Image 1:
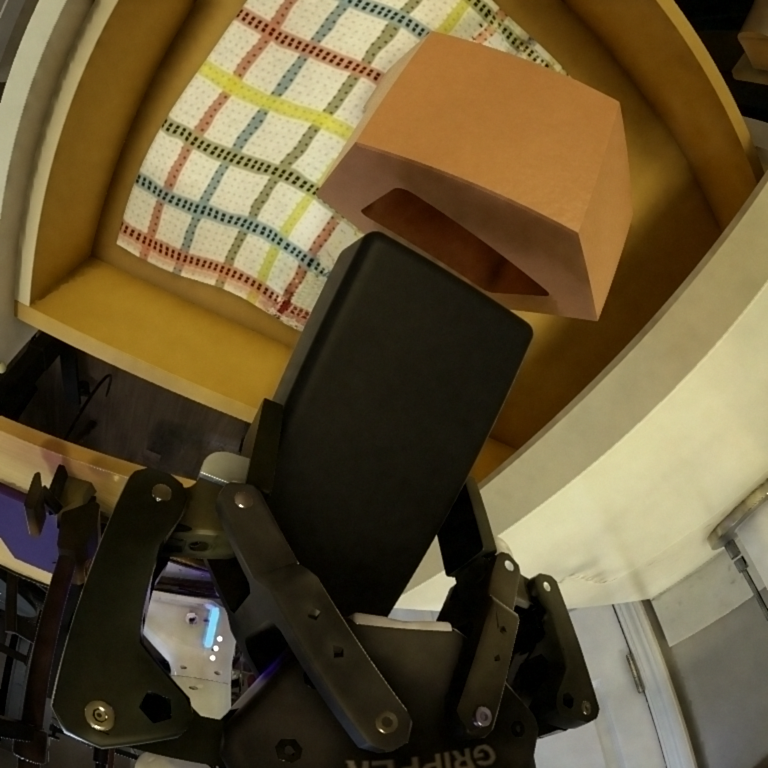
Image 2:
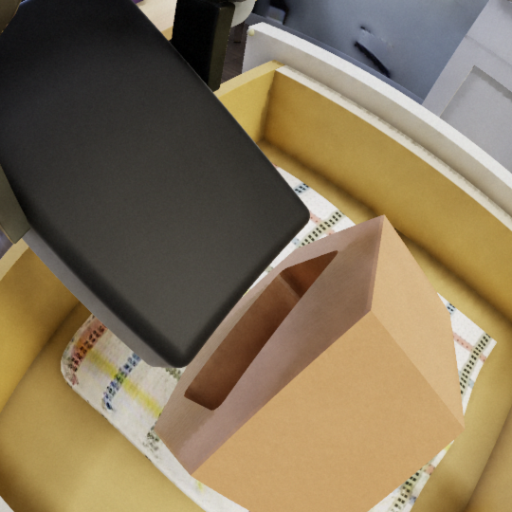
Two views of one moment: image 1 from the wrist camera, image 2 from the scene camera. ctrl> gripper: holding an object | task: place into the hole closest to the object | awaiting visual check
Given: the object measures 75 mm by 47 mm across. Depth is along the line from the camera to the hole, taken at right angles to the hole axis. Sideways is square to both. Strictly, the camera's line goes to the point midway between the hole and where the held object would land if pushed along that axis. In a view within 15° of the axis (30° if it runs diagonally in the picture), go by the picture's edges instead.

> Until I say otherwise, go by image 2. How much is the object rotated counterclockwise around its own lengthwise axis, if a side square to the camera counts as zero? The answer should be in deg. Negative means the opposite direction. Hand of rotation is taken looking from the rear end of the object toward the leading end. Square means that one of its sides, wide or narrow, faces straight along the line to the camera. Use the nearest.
23

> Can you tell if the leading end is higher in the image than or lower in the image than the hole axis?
Higher

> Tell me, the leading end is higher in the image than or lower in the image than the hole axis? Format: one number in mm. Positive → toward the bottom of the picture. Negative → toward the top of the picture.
-1.6

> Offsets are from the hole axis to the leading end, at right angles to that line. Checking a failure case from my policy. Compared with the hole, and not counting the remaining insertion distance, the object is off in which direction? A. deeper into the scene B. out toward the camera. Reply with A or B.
B

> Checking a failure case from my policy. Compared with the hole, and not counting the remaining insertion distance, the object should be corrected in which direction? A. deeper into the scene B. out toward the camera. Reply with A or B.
A

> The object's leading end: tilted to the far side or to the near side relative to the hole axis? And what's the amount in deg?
1° to the far side

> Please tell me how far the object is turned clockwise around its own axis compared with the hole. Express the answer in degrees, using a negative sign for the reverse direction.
-3

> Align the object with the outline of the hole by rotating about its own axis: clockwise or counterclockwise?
Clockwise
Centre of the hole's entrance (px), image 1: (454, 249)
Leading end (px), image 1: (439, 282)
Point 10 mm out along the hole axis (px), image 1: (444, 270)
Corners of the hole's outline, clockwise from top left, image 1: (357, 212), (399, 184), (554, 296), (487, 292)
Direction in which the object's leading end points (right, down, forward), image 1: [0.42, -0.90, -0.05]
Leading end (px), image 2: (230, 293)
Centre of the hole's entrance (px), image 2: (254, 324)
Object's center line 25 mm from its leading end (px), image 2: (184, 245)
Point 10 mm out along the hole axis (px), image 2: (237, 306)
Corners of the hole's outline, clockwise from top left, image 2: (282, 269), (342, 248), (216, 412), (181, 395)
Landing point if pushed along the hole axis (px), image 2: (258, 322)
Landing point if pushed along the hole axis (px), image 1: (455, 248)
